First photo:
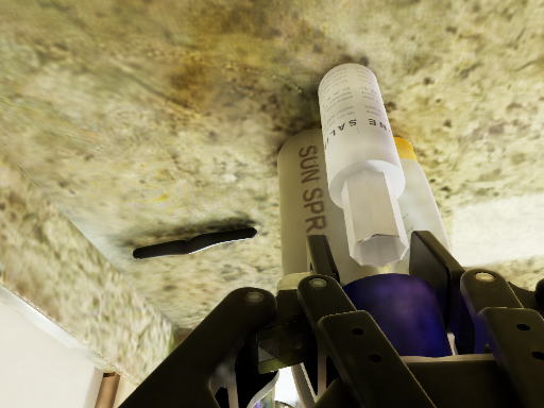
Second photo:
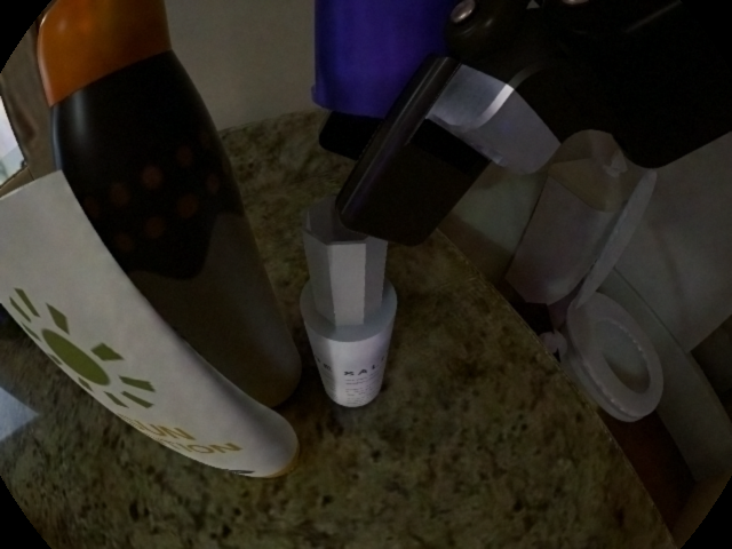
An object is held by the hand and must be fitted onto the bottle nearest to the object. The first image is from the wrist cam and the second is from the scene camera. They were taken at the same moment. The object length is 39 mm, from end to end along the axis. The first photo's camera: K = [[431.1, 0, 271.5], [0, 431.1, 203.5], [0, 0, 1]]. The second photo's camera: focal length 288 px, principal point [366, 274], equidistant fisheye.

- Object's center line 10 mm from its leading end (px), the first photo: [387, 328]
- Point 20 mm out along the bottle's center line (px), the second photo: [342, 145]
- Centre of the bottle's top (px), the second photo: [344, 215]
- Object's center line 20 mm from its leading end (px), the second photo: [393, 15]
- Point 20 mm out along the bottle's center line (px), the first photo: [387, 294]
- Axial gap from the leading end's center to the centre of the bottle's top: 29.5 mm
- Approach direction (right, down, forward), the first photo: [0.01, -0.74, 0.67]
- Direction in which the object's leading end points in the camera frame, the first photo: [-0.01, -0.73, 0.68]
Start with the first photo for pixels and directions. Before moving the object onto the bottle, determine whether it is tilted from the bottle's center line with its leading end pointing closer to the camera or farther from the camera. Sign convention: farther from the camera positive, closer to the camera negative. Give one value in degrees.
0
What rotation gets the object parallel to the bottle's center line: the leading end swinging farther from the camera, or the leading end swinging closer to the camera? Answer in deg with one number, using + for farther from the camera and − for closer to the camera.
0
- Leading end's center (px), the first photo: [381, 301]
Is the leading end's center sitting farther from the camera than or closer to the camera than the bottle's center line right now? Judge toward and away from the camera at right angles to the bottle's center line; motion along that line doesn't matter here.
Closer
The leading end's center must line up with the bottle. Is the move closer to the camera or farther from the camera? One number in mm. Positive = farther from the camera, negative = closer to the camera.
12.7
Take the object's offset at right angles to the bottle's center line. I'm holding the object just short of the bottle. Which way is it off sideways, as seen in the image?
Left.
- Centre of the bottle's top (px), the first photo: [379, 251]
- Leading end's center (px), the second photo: [388, 97]
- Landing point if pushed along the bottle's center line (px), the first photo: [369, 233]
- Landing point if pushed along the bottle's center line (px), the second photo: [381, 199]
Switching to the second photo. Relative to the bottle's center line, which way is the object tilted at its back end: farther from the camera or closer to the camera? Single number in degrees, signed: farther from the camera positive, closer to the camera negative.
-1
